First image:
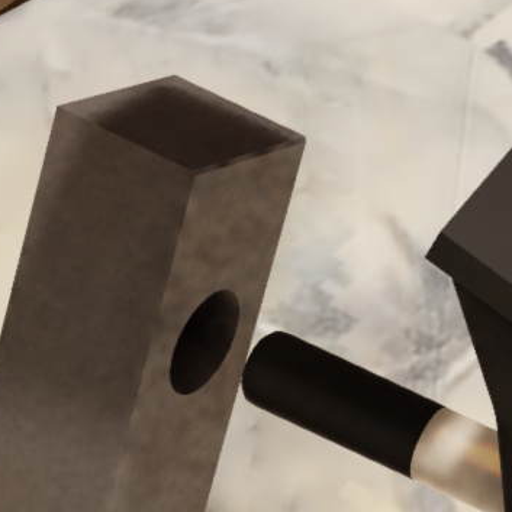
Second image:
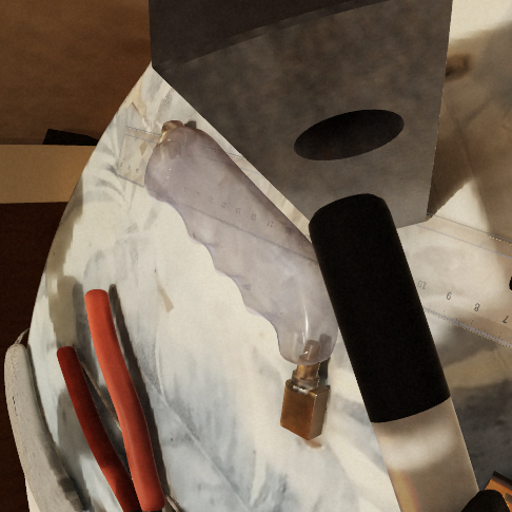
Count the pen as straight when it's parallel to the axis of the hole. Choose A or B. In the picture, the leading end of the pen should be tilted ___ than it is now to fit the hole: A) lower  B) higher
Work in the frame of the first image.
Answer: B
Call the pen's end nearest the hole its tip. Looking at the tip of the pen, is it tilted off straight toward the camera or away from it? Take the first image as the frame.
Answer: Toward
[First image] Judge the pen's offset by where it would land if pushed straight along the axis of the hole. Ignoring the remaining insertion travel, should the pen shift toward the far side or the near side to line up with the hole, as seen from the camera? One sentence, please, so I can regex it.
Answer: It should shift toward the far side.
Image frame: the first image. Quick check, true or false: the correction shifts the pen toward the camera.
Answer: False
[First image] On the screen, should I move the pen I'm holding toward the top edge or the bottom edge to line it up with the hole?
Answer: bottom
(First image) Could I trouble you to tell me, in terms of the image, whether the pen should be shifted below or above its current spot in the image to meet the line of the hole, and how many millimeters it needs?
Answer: Below, 1 mm
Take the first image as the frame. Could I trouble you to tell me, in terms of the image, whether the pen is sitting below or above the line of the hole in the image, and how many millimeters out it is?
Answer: Above, 1 mm
